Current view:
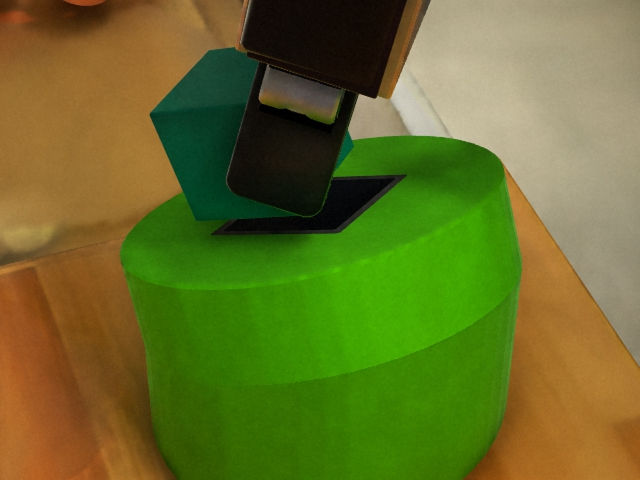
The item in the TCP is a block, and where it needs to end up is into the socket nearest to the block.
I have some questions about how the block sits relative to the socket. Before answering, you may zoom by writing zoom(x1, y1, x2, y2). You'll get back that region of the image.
zoom(50, 0, 440, 390)
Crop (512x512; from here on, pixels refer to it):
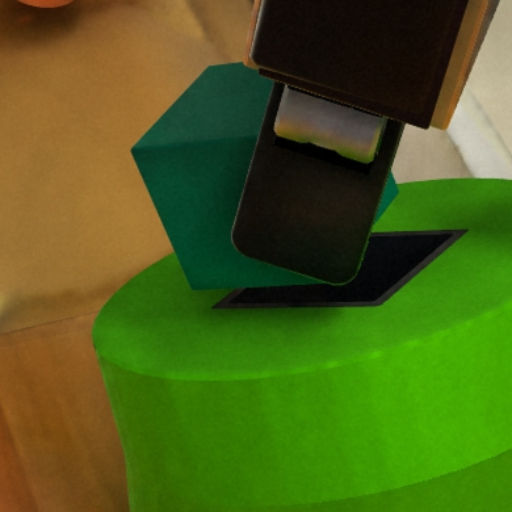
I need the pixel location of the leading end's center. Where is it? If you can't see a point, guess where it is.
(296, 242)
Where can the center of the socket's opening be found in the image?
(341, 268)
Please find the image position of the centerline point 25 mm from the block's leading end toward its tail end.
(246, 119)
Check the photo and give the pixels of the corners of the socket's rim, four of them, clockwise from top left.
(225, 303), (310, 238), (454, 233), (374, 301)
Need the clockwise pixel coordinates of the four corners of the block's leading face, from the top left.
(264, 203), (401, 192), (331, 284), (190, 292)
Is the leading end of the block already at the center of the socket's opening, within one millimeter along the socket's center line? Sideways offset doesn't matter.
No
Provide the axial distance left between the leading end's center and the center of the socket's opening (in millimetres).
7.1 mm
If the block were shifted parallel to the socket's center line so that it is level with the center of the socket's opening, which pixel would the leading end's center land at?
(305, 279)
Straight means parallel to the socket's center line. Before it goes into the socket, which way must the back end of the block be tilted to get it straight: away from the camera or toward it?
The back end must be tilted 8° away from the camera.
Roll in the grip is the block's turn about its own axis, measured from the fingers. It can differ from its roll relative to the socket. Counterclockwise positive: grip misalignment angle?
-18°
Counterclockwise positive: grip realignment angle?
+18°
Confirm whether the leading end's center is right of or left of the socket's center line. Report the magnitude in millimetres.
Left, 6.5 mm
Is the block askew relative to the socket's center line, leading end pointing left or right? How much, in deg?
Right, 8°
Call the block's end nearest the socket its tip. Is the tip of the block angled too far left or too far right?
Too far right
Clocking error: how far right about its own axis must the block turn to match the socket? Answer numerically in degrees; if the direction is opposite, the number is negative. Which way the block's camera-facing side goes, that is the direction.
0
